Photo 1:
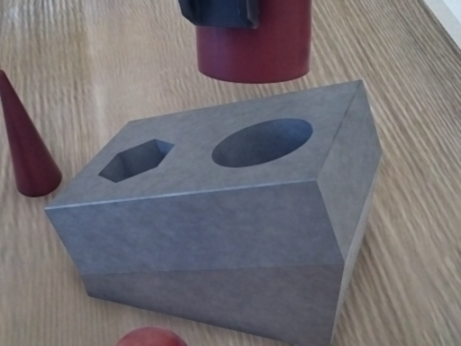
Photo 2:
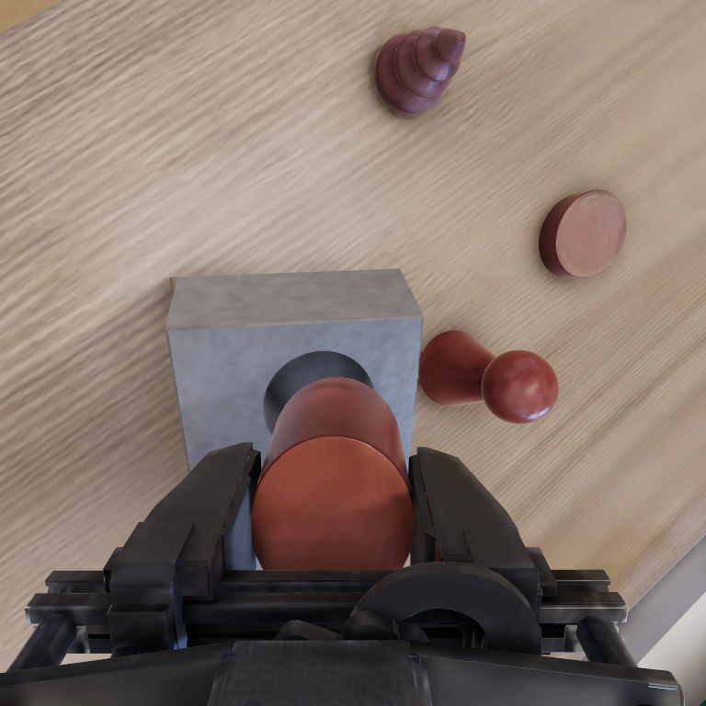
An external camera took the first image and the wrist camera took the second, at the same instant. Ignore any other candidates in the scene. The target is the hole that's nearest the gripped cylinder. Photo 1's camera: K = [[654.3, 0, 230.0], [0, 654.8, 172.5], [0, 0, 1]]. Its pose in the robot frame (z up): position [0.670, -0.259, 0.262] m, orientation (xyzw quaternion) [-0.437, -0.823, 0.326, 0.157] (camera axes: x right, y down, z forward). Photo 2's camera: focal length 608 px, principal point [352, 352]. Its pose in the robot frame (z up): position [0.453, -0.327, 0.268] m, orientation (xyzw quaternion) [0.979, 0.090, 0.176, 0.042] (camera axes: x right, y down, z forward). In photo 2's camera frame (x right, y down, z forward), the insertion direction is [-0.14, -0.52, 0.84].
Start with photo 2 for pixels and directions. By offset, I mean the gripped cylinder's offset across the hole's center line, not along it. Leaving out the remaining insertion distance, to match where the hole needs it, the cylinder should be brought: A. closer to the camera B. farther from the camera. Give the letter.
B

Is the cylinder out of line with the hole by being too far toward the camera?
Yes

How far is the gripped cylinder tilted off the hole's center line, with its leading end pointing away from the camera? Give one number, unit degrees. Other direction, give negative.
17

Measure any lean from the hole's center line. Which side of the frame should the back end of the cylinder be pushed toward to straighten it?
Right

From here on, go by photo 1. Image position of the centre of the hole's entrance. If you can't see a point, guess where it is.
[261, 141]

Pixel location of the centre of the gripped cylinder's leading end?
[253, 69]

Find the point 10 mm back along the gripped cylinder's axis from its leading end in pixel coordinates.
[252, 42]

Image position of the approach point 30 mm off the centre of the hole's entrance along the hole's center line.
[235, 73]

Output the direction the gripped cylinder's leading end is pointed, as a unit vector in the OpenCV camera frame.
[0.03, 0.89, 0.46]

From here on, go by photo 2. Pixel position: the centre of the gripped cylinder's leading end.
[336, 448]

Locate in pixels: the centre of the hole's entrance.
[319, 406]

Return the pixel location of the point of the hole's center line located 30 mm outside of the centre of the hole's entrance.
[329, 469]

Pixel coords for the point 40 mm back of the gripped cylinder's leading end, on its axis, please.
[335, 524]

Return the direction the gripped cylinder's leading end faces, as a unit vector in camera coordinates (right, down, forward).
[-0.02, -0.26, 0.97]

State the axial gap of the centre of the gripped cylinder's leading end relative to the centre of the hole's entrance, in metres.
0.031 m

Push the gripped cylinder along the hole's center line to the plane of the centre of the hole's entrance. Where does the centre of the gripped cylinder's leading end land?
[325, 385]

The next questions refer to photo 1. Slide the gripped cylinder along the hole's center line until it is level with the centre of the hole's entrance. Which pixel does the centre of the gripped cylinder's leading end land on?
[279, 141]

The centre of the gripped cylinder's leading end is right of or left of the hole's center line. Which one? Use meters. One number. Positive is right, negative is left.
0.007

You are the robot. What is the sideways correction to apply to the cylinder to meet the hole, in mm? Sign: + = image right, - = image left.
-7 mm
